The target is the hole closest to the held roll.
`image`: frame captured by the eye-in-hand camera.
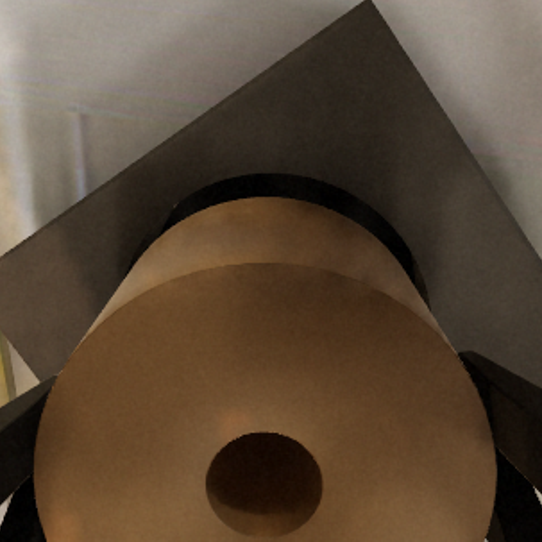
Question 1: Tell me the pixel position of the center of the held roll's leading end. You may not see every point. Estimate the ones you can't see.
(267, 350)
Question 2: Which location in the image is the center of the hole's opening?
(272, 327)
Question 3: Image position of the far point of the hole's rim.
(244, 466)
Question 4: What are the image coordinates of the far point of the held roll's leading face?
(239, 491)
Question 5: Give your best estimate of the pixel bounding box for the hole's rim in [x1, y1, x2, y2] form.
[120, 173, 431, 469]
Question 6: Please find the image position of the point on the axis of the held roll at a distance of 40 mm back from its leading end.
(264, 456)
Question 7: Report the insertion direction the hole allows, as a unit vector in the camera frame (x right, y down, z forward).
[0.08, -0.17, 0.98]
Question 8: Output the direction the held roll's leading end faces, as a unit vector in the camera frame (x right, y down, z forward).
[0.01, -0.17, 0.98]
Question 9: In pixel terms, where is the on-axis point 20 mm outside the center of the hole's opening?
(264, 367)
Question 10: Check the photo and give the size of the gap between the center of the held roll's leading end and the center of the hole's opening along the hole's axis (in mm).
4.2 mm
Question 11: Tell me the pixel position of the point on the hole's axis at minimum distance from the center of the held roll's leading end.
(271, 334)
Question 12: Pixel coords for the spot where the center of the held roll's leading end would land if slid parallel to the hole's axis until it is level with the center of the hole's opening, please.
(269, 343)
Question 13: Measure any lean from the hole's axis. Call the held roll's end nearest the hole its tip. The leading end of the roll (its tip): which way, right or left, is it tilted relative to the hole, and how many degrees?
Left, 4°
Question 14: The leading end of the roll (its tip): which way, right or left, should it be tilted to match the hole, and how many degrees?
Right, 4°
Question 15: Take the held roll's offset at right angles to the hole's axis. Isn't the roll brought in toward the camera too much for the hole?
No
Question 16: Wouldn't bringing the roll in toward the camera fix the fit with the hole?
Yes
